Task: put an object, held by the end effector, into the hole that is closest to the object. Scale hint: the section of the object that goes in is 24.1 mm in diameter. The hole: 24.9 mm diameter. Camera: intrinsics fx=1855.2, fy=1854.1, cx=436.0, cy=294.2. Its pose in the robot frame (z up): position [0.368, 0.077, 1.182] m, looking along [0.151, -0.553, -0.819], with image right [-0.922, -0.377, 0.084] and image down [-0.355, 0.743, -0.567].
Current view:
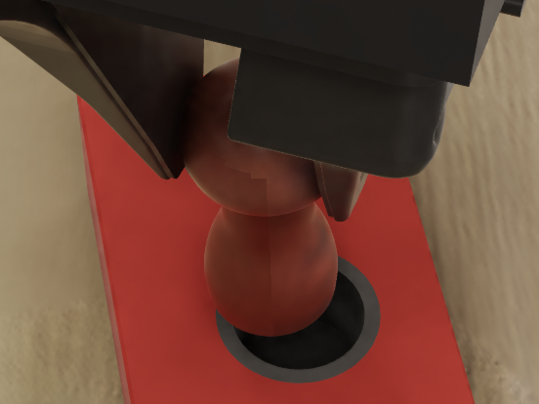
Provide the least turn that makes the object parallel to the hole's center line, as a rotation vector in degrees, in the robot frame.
[6, 0, 0]

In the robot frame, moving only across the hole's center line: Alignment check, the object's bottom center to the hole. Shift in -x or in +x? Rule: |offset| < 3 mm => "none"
-x

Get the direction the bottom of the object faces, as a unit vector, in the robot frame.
[0.01, -0.10, -0.99]

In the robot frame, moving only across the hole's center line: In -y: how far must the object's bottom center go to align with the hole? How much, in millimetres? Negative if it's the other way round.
1

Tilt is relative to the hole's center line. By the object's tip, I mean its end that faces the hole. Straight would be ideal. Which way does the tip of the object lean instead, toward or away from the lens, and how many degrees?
Away from the lens, 6°

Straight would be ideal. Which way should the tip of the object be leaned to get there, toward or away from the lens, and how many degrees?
Toward the lens, 6°

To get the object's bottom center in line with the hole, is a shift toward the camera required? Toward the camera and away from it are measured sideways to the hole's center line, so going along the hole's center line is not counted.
Yes

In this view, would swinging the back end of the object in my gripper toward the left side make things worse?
Yes

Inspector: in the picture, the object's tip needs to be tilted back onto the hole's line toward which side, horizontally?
Left
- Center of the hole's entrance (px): (298,313)
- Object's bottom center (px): (272,281)
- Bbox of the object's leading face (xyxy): [208, 227, 335, 338]
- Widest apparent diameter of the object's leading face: 128 px
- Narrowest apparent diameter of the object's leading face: 111 px
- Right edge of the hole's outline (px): (364,315)
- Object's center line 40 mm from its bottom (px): (265,163)
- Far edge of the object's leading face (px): (273,227)
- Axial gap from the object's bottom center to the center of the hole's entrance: 8 mm
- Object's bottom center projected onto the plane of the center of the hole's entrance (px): (271,306)
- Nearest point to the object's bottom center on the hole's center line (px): (299,288)
